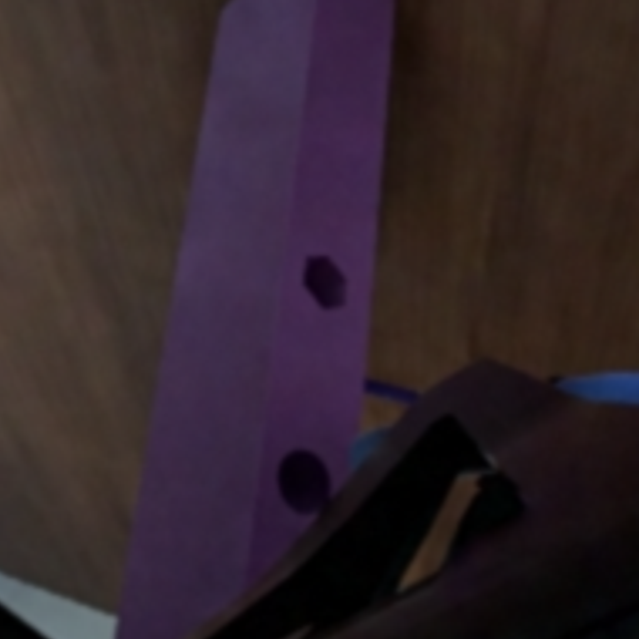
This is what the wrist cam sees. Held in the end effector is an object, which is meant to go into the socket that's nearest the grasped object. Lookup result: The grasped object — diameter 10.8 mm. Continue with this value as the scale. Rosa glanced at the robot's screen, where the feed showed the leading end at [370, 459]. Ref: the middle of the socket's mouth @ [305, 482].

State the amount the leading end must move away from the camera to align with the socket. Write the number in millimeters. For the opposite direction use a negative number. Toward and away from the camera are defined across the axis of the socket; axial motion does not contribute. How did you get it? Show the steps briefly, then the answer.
Leading end at [370, 459], socket at [305, 482]
Gap along the axis ≈ 20.0 mm
Pushed straight in, it lands at [290, 484]
Its miss has a component of 15.0 px nearer to the camera
Scale that way ≈ 4.55 px/mm
Offset = 15.0 / 4.55 = 3.3 mm
Answer: 3.3
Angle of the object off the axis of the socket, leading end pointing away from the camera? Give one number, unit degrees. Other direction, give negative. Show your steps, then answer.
Leading end at [370, 459]
10 mm back along its center line: [413, 450]
If it were straight, that would be at [417, 445]
The difference has a component of 5.0 px nearer to the camera
At about 4.54 px/mm, that's 5.0 / 4.54 = 1.1 mm
Its rear end leans asin(1.1 / 10) = 6° that way, so its leading end points further from the camera
Answer: 6
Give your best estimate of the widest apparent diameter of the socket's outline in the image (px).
68 px
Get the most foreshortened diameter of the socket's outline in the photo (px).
52 px
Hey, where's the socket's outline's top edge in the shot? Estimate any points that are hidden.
[295, 449]
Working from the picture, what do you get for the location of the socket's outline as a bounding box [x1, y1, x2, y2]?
[277, 449, 331, 516]
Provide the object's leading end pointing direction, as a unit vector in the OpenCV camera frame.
[-0.69, 0.12, 0.71]
